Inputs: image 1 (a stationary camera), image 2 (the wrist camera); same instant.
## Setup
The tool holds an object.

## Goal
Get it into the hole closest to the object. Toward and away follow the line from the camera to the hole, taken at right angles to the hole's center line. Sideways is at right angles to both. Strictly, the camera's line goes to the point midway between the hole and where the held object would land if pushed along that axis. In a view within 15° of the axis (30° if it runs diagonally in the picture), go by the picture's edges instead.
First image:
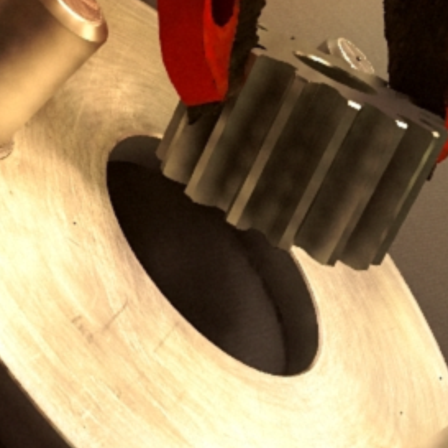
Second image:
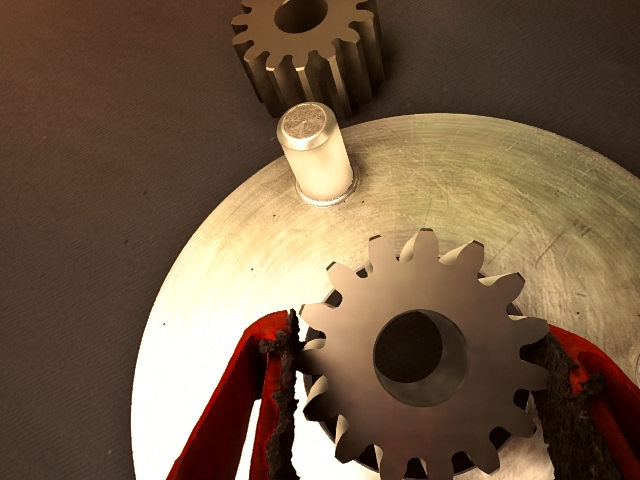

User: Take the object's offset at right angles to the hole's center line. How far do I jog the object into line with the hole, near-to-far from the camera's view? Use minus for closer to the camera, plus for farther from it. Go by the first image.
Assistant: -1.3 mm
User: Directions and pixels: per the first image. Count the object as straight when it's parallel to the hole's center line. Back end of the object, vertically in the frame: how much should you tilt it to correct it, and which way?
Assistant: 23°, down
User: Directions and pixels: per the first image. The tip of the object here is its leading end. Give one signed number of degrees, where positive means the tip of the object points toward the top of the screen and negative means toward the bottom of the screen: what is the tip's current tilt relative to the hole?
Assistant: -23
